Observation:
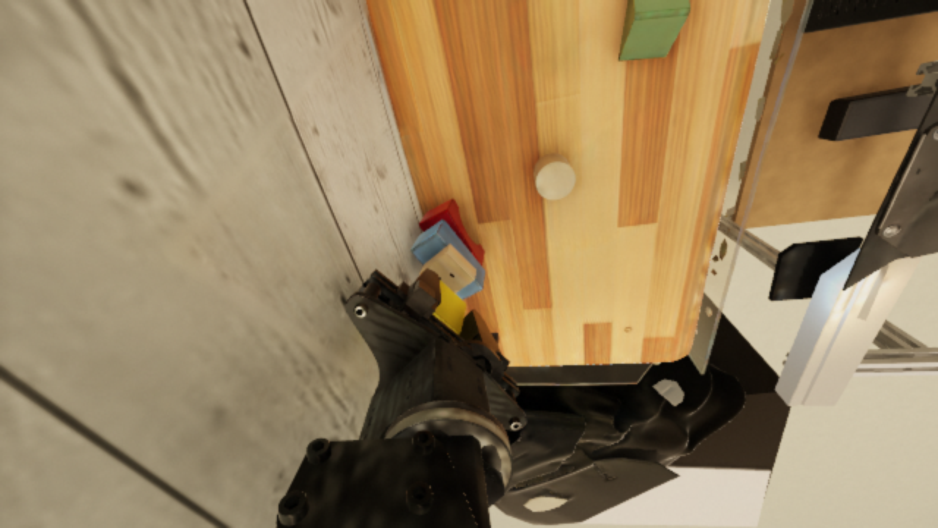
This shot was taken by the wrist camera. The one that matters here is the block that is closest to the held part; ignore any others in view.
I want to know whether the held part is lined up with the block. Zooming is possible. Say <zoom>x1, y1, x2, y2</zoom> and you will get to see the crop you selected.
<zoom>340, 230, 490, 380</zoom>
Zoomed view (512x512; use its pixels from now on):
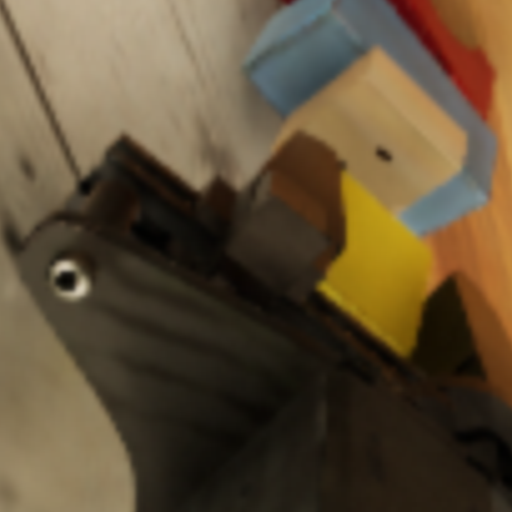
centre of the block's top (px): [365, 160]
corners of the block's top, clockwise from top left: [269, 150], [363, 74], [463, 170], [366, 238]
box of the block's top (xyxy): [269, 74, 463, 238]
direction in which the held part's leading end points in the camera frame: [0.15, -0.51, 0.85]
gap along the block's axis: 19.8 mm
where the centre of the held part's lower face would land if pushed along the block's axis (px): [356, 185]
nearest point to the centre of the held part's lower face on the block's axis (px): [346, 216]
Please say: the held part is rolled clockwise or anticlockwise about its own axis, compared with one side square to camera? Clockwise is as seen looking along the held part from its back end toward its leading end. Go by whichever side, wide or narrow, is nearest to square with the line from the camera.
clockwise
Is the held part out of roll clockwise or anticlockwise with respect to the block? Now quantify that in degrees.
anticlockwise, 1°
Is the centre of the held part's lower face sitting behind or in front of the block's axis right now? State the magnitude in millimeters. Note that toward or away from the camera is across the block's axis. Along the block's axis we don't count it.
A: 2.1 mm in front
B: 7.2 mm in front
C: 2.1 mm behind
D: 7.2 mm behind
D
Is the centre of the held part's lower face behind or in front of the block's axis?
behind
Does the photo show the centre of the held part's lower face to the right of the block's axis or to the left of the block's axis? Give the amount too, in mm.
left, 0.1 mm
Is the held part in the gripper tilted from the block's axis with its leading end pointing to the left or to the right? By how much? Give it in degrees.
right, 1°
